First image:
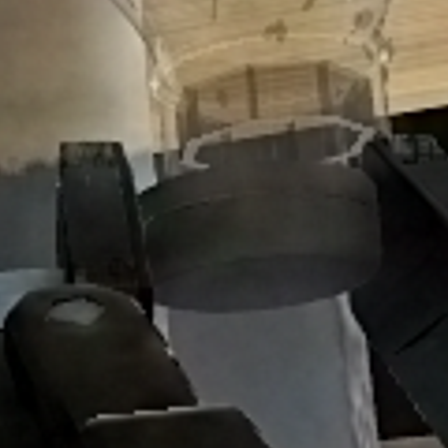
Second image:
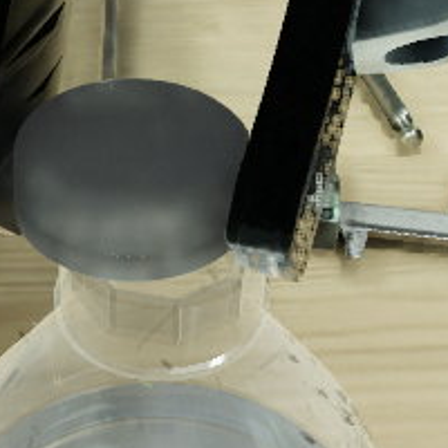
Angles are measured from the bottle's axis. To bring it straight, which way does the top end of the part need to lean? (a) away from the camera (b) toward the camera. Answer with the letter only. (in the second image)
b
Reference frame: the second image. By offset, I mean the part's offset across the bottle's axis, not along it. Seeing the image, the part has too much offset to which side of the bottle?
The left
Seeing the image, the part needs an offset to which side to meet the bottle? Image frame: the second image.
The right
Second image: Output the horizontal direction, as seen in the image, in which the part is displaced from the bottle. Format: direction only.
left
